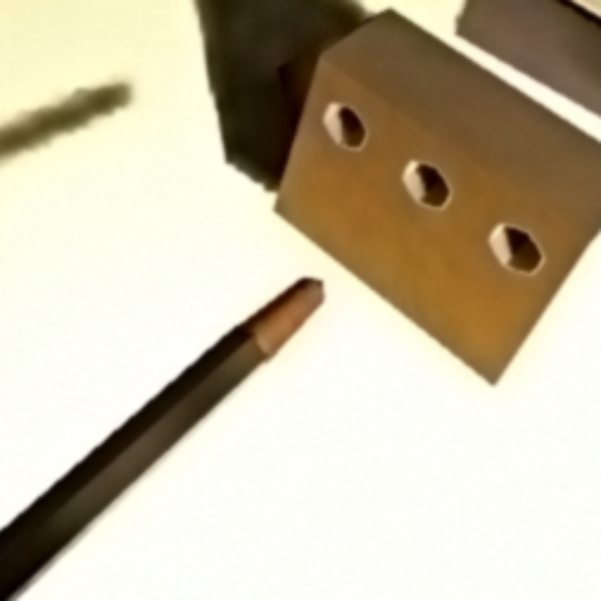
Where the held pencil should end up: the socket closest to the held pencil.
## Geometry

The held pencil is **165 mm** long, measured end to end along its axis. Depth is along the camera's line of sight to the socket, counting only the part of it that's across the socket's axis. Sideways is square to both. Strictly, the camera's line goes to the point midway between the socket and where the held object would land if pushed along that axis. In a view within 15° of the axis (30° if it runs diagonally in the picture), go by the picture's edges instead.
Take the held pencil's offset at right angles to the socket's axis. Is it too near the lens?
Yes
